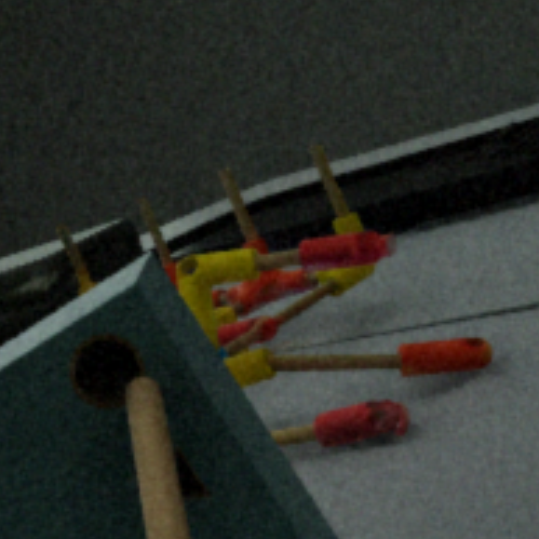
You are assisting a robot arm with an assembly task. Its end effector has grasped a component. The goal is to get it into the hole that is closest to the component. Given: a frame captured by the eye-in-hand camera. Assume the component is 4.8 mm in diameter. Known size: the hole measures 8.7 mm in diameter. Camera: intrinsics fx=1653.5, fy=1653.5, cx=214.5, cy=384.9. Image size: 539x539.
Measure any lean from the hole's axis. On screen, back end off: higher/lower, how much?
Lower, 14°

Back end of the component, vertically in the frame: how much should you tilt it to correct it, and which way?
14°, up

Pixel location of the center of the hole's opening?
(106, 371)

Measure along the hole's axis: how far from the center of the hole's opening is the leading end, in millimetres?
Hard to tell when looking along the axis: roughly 0 to 19 mm. A side view would settle it.

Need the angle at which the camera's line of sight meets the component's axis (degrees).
26

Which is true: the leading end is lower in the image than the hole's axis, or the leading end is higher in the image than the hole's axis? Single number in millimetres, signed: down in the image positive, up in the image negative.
2.6

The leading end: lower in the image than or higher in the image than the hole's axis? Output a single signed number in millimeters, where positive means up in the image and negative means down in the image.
-2.6

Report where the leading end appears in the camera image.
(142, 392)

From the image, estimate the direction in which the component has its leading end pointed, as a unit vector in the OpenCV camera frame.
[-0.12, -0.42, 0.90]

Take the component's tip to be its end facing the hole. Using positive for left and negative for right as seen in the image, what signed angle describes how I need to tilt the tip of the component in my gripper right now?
-8°

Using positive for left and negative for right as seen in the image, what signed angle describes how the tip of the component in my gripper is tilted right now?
8°

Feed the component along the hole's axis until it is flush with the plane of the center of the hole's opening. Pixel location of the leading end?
(143, 391)

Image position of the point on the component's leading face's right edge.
(160, 391)

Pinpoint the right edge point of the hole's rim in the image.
(139, 371)

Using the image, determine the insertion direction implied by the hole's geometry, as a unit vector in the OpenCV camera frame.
[0.02, -0.19, 0.98]

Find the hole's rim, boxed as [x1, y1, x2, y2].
[74, 339, 139, 403]
